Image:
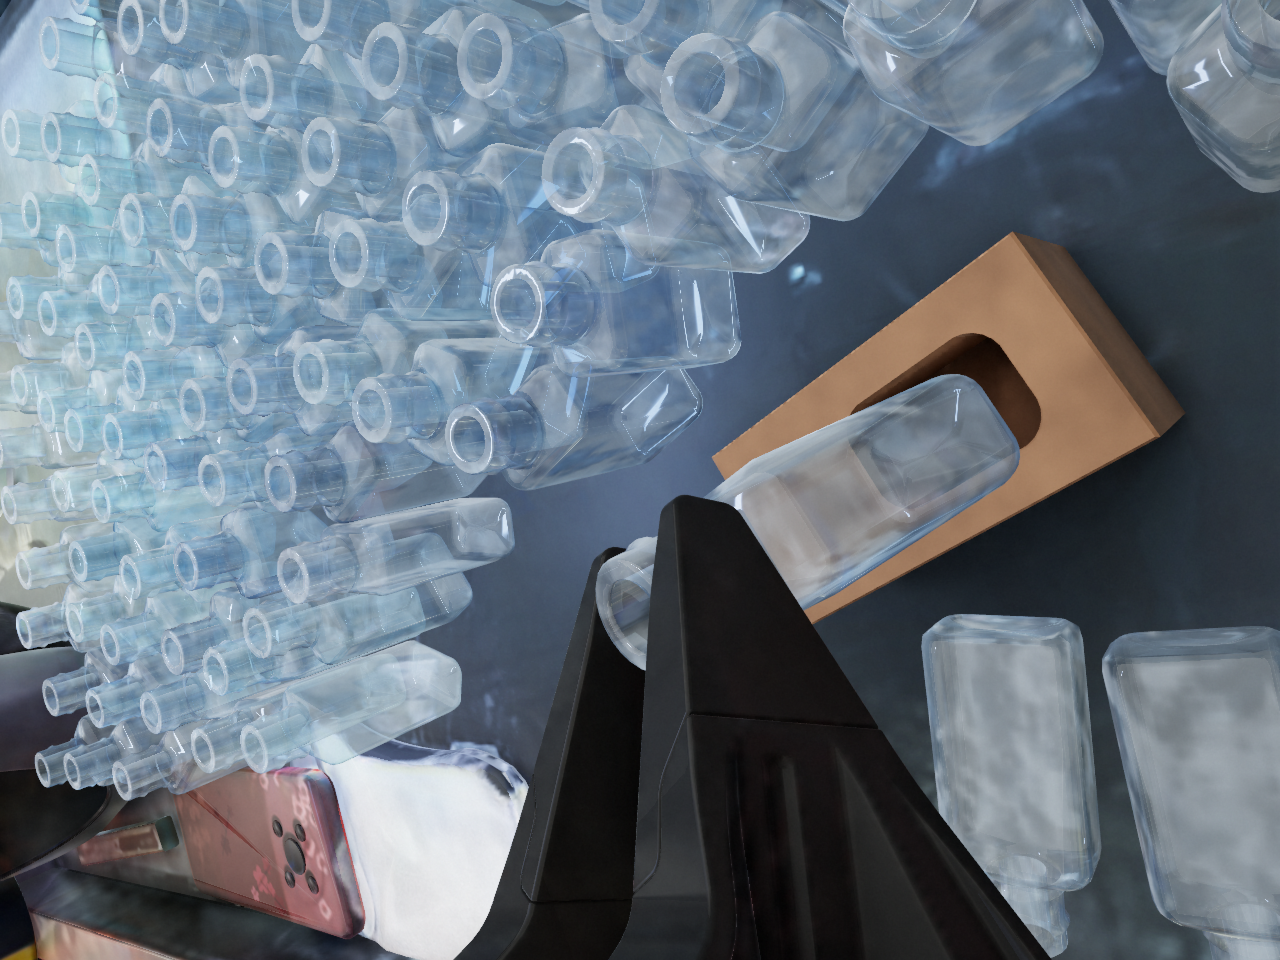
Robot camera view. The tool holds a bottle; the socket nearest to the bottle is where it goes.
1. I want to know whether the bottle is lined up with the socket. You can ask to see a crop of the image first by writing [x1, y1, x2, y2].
[430, 0, 1210, 780]
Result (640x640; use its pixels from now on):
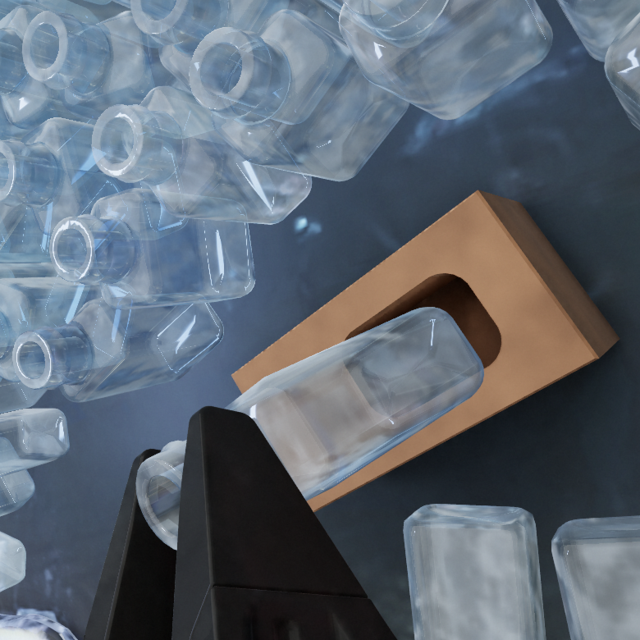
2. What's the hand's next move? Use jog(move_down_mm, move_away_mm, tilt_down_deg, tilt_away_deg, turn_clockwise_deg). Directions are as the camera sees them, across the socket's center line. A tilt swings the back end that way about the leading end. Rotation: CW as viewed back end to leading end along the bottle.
jog(-5.1, -0.1, -5, -15, -1)
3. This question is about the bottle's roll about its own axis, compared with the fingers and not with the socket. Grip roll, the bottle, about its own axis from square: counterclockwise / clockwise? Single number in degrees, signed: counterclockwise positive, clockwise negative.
1
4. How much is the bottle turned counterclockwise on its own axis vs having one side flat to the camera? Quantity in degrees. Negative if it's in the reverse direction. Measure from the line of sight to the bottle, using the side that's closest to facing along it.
2
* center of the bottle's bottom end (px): [414, 370]
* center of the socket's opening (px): [416, 347]
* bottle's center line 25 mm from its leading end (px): [354, 403]
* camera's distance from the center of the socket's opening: 19.0 cm
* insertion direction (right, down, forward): [0.59, -0.15, 0.79]
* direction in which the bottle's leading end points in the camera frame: [0.73, -0.31, 0.61]
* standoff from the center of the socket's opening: 7 mm
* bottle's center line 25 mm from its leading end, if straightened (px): [376, 385]
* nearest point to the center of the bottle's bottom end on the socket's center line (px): [407, 350]
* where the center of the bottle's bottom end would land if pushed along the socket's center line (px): [423, 367]
